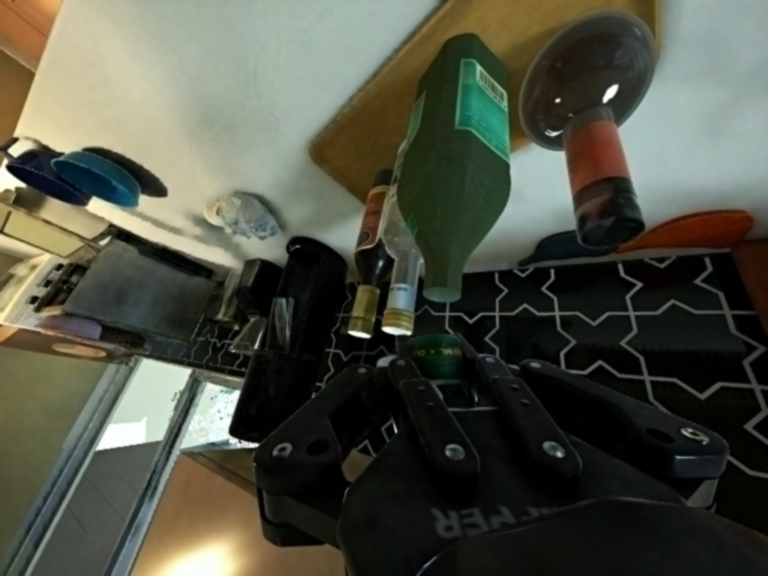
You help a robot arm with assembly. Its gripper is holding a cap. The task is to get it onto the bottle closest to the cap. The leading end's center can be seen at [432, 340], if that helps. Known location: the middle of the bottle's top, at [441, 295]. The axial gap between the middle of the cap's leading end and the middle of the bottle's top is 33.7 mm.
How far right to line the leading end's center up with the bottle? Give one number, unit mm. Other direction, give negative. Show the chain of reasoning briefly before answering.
Leading end at [432, 340], bottle at [441, 295]
Gap along the axis ≈ 33.7 mm
Pushed straight on, it lands at [437, 289]
Its miss has a component of 4.5 px left
Scale that way ≈ 1.56 px/mm
Offset = 4.5 / 1.56 = 2.9 mm
Answer: 2.9

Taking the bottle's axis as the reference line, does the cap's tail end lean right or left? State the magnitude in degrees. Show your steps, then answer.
Leading end at [432, 340]
20 mm back along its center line: [436, 376]
If it were straight, that would be at [429, 376]
The difference has a component of 7.2 px right
At about 1.84 px/mm, that's 7.2 / 1.84 = 3.9 mm
Its tail end leans asin(3.9 / 20) = 11° that way, so its leading end points left
Answer: 11° right

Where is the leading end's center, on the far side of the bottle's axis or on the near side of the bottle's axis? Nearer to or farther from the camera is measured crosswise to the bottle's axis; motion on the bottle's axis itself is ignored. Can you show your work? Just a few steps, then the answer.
Leading end at [432, 340], bottle at [441, 295]
Gap along the axis ≈ 33.7 mm
Pushed straight on, it lands at [437, 289]
Its miss has a component of 5.7 px to the near side
Scale that way ≈ 0.61 px/mm
Offset = 5.7 / 0.61 = 9.3 mm
Answer: Near side

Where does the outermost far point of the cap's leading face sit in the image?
[432, 346]

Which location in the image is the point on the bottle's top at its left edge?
[422, 293]

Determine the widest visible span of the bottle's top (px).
39

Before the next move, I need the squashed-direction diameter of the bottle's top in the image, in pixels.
15

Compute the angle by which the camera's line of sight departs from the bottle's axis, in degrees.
67

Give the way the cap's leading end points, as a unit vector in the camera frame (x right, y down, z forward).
[-0.02, -0.90, 0.43]

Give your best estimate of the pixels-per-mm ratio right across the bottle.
1.5

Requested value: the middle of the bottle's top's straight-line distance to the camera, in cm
17.6 cm
